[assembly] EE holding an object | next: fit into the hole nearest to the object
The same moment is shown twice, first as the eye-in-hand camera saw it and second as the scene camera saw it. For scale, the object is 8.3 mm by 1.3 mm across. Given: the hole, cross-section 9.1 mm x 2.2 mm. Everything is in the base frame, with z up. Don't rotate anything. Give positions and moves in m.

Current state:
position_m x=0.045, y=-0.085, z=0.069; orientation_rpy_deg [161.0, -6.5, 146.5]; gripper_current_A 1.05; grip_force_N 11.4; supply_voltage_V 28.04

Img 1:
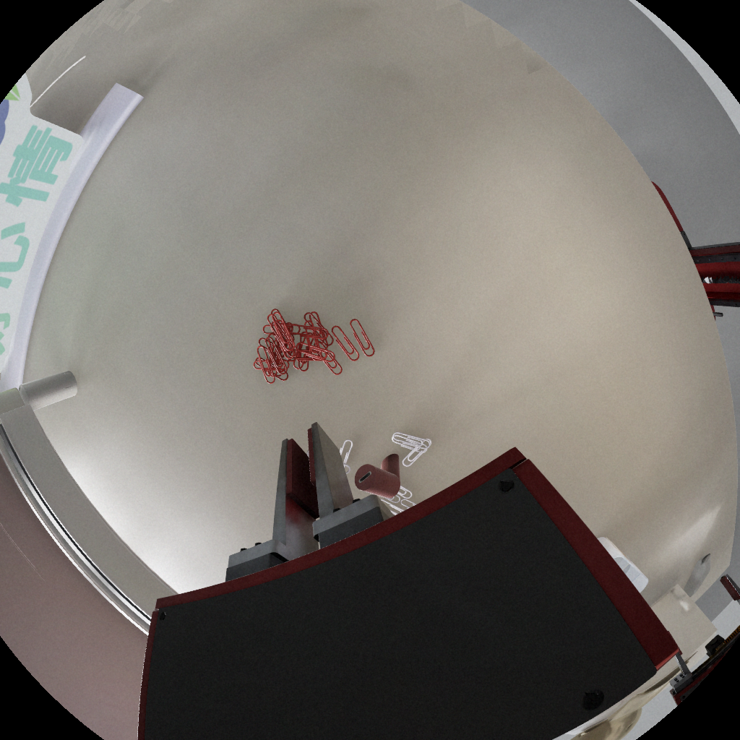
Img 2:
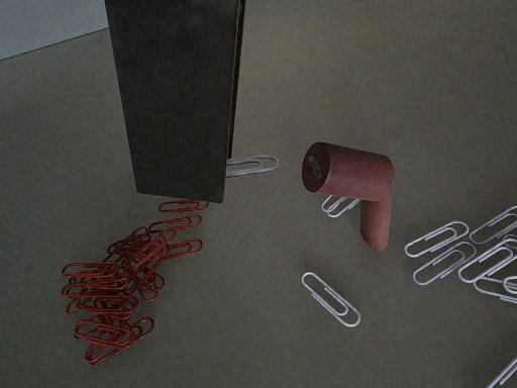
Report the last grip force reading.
11.4 N
